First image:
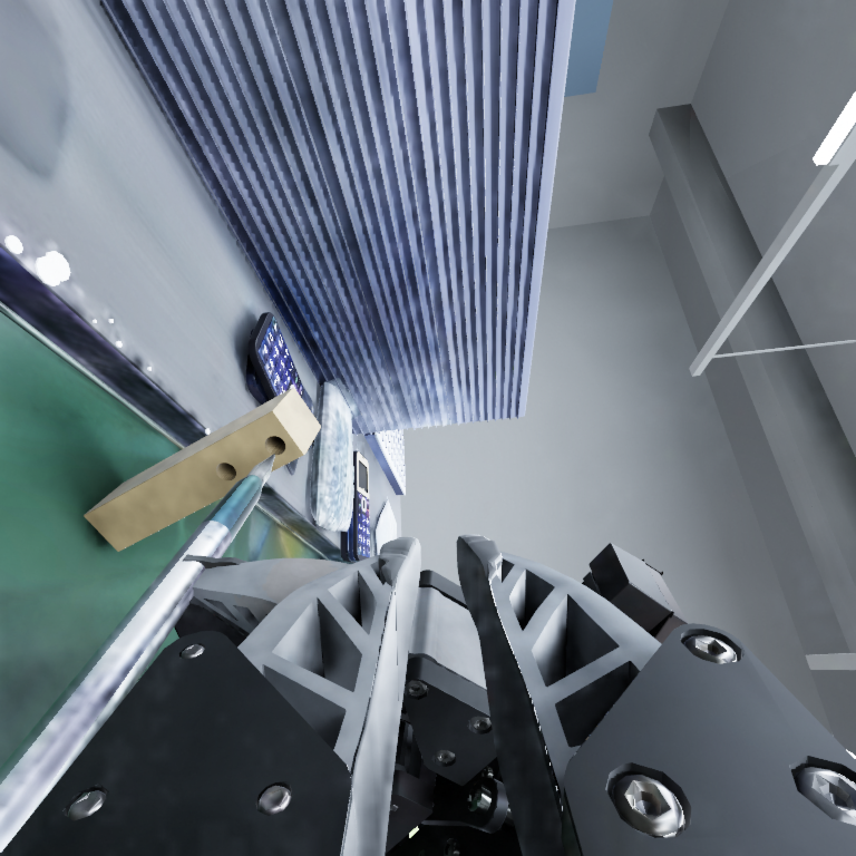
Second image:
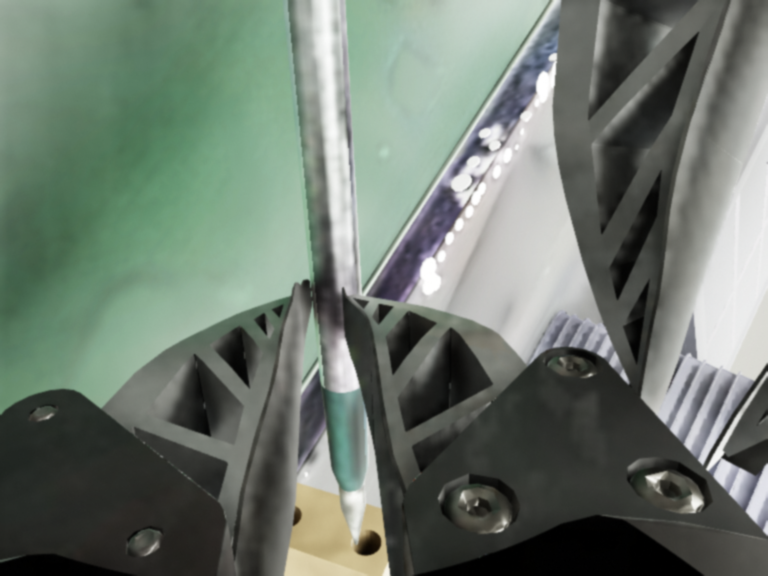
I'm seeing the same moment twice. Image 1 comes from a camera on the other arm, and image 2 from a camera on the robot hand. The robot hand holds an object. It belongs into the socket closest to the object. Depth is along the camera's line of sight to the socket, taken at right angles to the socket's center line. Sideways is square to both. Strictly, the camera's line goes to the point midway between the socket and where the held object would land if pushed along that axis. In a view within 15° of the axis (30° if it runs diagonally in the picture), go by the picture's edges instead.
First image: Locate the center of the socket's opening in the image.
(275, 445)

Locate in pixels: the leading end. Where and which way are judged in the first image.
(274, 455)

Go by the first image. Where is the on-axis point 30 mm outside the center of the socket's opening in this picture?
(248, 482)

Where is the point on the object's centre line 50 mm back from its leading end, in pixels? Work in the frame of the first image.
(220, 527)

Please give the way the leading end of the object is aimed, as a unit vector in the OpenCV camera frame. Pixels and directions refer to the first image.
[0.05, -0.40, 0.92]

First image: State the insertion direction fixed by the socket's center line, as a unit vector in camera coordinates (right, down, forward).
[0.03, -0.39, 0.92]

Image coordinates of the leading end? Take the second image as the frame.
(356, 543)

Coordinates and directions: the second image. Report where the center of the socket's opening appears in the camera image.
(366, 542)

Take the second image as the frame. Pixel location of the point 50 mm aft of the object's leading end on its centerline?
(344, 394)

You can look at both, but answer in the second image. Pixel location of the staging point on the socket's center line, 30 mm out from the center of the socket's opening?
(362, 460)

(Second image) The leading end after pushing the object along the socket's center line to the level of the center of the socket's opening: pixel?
(356, 548)

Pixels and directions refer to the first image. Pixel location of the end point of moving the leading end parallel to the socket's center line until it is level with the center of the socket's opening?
(275, 452)

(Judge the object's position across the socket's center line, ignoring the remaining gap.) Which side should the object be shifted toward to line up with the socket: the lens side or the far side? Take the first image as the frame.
the lens side

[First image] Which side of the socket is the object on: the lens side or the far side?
the far side

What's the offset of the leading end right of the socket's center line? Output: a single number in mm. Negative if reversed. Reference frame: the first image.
2

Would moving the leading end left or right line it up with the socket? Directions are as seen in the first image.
Left

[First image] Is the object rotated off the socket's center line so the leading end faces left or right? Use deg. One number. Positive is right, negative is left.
1

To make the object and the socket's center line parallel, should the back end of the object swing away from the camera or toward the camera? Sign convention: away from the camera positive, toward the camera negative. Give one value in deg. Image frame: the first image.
-1

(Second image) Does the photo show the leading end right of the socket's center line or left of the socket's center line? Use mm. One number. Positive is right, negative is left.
-3

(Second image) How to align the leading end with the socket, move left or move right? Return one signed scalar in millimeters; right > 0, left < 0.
3
